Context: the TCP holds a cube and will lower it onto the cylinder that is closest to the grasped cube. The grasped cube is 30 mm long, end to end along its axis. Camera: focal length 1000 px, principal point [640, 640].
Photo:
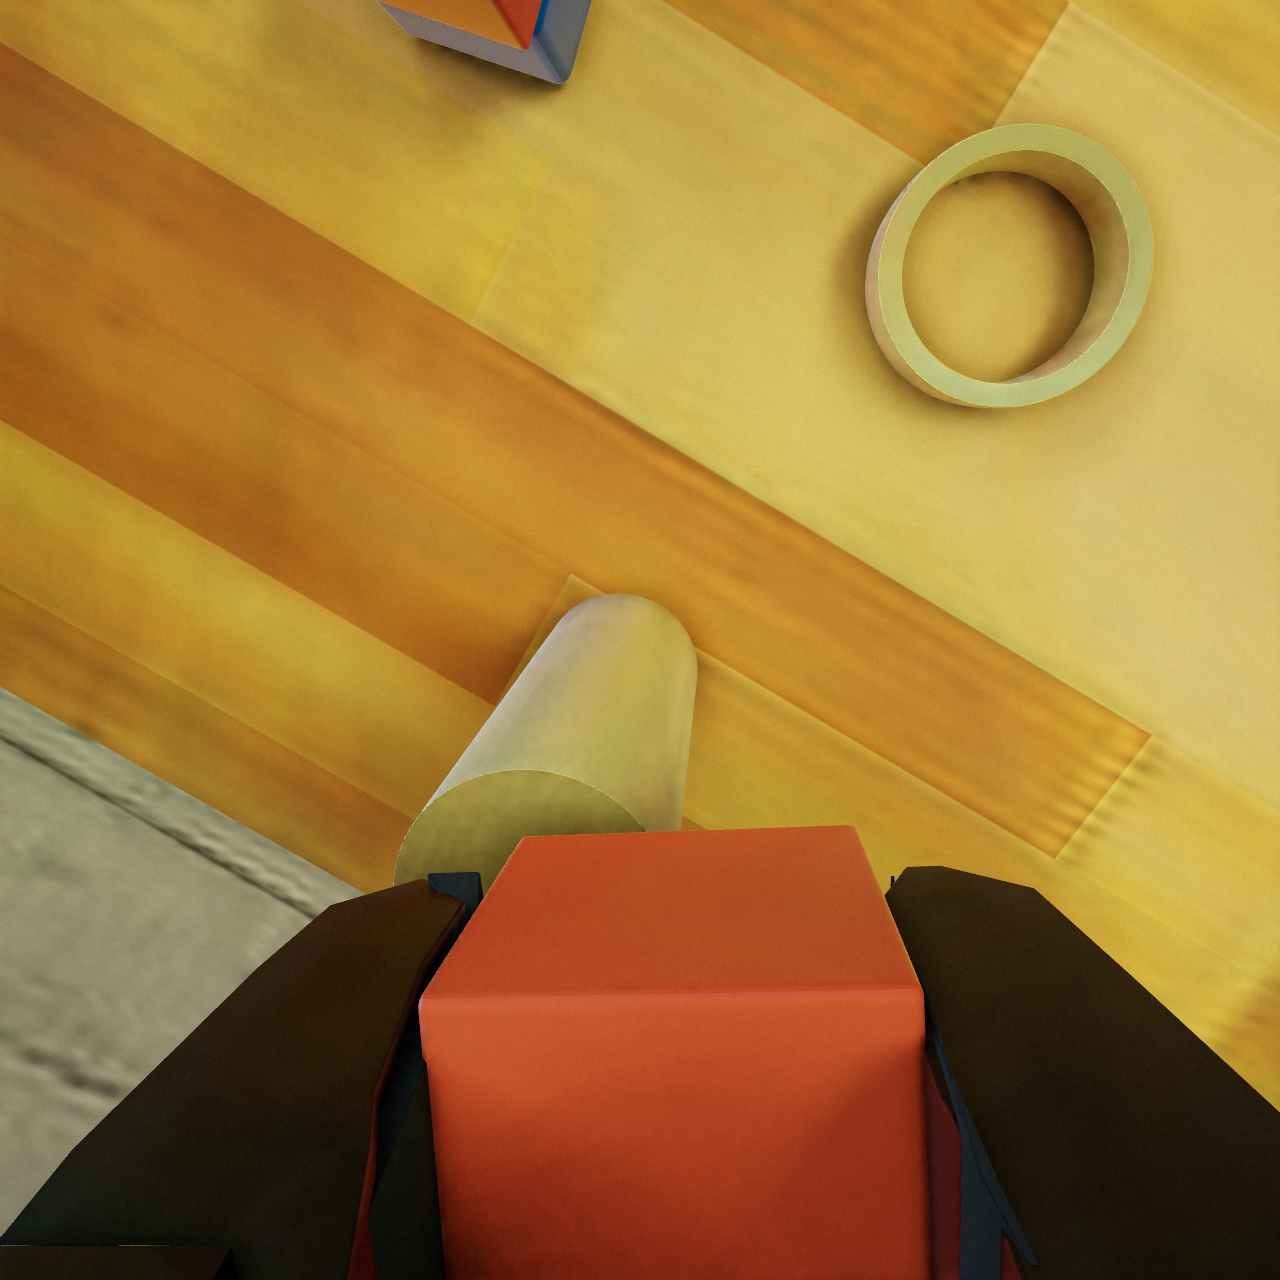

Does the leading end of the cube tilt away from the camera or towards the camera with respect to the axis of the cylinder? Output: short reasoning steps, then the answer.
If it were straight, the cube would be seen about 34° from end-on
It's seen about 26° from end-on
Its rear end leans 34 - 26 = 8° towards the camera, so its leading end points away from the camera
Final answer: Away

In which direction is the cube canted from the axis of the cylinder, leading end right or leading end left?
Right
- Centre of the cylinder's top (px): [530, 901]
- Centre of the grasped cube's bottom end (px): [695, 990]
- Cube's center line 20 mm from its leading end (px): [686, 1123]
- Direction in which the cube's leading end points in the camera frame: [0.09, -0.11, 0.99]

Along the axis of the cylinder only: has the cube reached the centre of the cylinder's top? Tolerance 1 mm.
No
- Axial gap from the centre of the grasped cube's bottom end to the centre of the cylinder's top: 13.8 mm
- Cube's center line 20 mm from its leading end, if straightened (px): [686, 1159]
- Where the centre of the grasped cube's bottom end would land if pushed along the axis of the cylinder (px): [700, 911]
